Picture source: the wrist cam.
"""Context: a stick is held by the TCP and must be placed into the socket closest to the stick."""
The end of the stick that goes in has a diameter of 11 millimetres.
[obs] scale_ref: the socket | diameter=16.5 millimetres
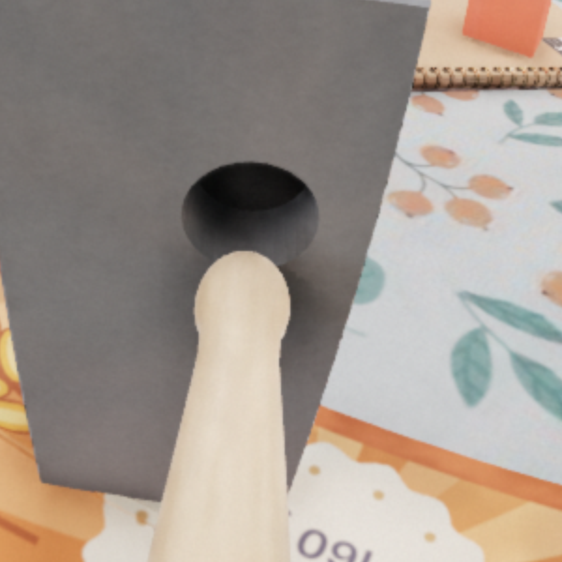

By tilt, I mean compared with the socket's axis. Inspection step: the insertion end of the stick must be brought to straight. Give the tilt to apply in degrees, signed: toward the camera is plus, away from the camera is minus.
-8°
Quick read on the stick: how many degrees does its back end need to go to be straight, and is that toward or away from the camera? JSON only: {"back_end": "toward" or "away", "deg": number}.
{"back_end": "toward", "deg": 8}
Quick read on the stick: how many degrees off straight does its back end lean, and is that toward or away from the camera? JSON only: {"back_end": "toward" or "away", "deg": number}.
{"back_end": "away", "deg": 8}
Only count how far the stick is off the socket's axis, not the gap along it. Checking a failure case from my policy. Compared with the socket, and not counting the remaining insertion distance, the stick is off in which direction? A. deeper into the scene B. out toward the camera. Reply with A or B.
A
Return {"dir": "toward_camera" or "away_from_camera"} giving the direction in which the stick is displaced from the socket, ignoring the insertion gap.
{"dir": "away_from_camera"}
